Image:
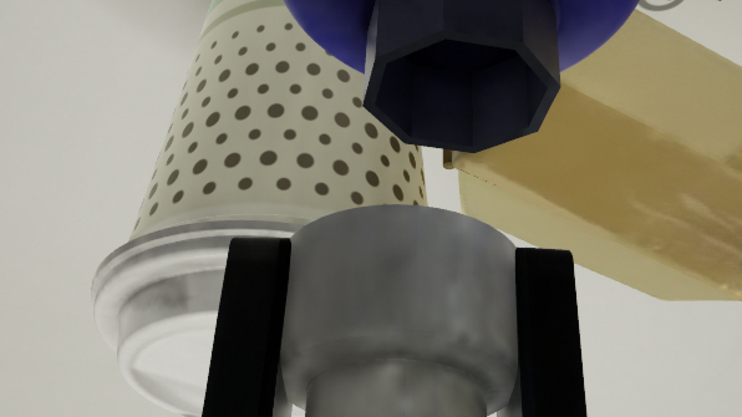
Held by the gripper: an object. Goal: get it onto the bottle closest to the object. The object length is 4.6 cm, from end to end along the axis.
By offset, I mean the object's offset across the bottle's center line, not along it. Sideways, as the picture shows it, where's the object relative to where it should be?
Too far left

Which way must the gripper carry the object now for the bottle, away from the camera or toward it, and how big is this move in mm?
Toward the camera, 12.8 mm.
